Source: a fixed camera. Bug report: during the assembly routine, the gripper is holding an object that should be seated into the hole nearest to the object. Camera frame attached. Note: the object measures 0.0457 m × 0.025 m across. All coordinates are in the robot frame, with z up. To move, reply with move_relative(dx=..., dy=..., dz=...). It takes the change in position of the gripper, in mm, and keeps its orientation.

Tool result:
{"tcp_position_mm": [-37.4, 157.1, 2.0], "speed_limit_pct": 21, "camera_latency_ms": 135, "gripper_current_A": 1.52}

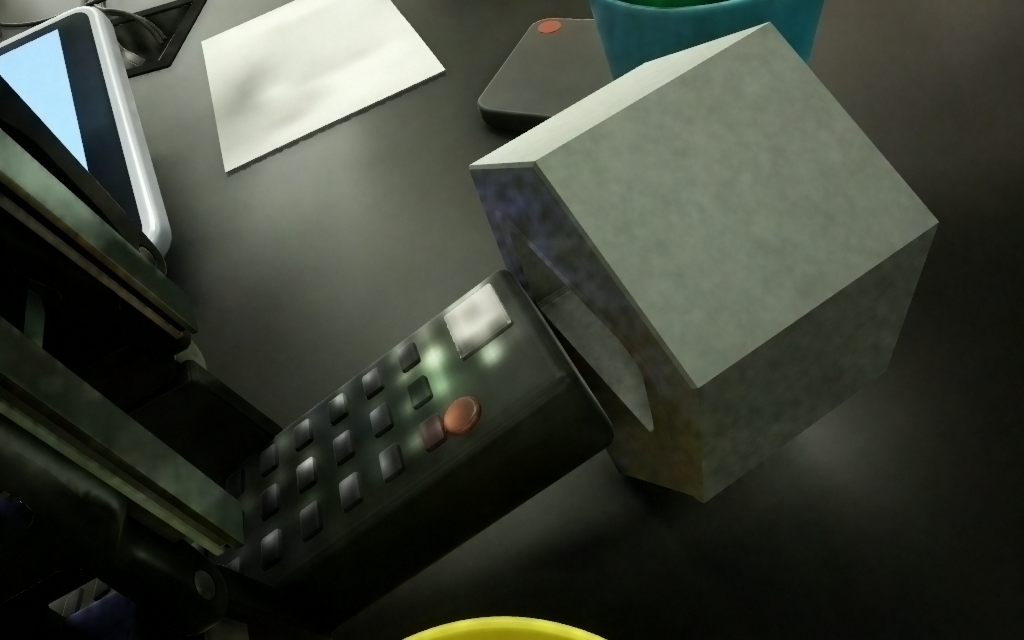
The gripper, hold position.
move_relative(dx=0.0, dy=0.0, dz=0.0)
